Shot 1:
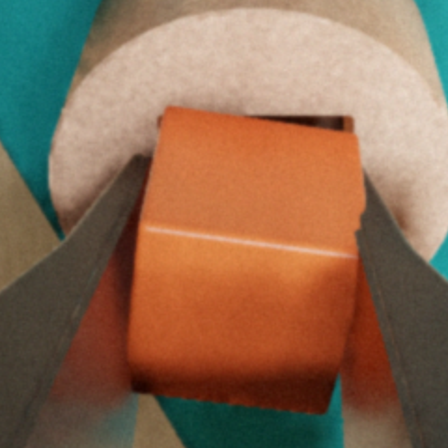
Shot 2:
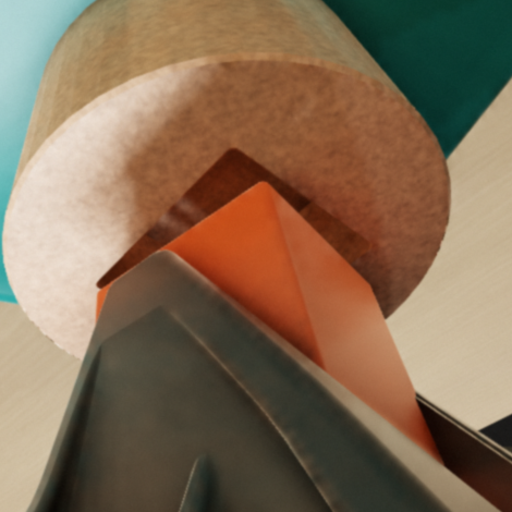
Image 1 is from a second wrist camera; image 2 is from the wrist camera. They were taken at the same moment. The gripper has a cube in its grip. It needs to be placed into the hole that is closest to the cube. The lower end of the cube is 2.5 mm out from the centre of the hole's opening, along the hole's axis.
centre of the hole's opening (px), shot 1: (256, 194)
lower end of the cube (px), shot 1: (248, 196)
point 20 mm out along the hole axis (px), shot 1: (254, 280)
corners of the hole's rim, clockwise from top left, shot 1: (156, 114), (354, 115), (345, 265), (168, 265)
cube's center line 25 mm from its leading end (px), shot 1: (241, 305)
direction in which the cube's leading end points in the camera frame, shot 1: [-0.01, -0.53, 0.85]
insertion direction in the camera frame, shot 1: [-0.03, -0.56, 0.83]
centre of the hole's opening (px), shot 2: (236, 265)
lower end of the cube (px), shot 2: (238, 286)
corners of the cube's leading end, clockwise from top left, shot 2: (93, 290), (263, 175), (370, 283), (220, 364)
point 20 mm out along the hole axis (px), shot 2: (262, 382)
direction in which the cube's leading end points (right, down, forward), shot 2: [-0.12, -0.67, 0.73]
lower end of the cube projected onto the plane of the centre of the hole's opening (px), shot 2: (235, 274)
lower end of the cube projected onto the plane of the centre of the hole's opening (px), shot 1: (248, 187)
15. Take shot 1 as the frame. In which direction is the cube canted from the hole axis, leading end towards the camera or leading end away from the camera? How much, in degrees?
away, 2°
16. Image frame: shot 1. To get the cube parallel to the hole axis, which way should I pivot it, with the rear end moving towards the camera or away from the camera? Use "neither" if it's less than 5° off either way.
neither
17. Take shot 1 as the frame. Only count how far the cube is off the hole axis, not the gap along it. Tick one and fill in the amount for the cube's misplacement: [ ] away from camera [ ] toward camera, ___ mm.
Toward camera, 1.5 mm
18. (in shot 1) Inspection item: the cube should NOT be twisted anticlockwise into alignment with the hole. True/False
False
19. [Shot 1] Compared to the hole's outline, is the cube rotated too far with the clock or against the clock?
with
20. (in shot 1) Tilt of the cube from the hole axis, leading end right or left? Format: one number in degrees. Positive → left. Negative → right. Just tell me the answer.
-1
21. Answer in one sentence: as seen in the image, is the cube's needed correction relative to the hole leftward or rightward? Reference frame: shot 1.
Its needed correction is rightward.
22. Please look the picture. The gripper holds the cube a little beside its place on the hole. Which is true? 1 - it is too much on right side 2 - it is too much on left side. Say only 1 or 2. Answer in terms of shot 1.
2
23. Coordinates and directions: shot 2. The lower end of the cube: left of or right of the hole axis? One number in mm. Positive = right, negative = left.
-0.4
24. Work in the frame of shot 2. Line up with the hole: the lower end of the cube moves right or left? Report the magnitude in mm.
right, 0.4 mm
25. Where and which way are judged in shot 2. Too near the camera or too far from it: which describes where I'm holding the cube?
Too far from it.
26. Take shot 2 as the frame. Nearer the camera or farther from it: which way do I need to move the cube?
Nearer the camera.
